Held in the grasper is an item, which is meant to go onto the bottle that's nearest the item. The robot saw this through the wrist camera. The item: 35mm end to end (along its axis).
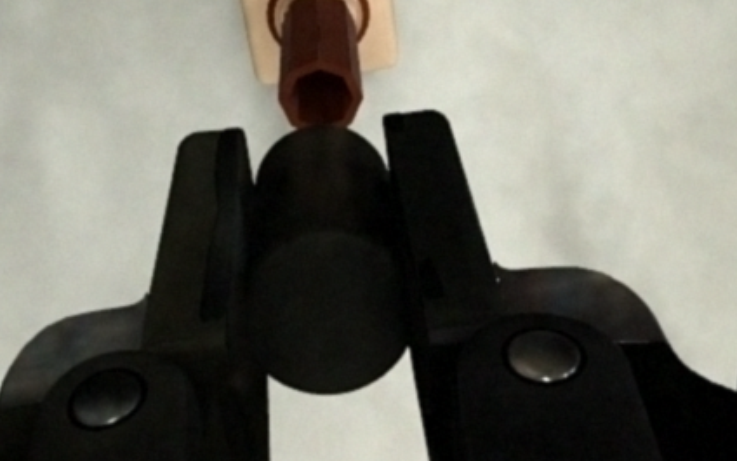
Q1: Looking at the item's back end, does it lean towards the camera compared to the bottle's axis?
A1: Yes

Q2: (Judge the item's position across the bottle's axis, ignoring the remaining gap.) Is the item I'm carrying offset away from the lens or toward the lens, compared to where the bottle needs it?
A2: It's offset toward the lens.
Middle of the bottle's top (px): [320, 98]
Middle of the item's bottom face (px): [322, 189]
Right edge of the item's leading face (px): [390, 186]
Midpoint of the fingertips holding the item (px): [321, 195]
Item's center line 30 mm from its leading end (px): [326, 292]
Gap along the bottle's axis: 29.1 mm
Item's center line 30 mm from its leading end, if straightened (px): [327, 352]
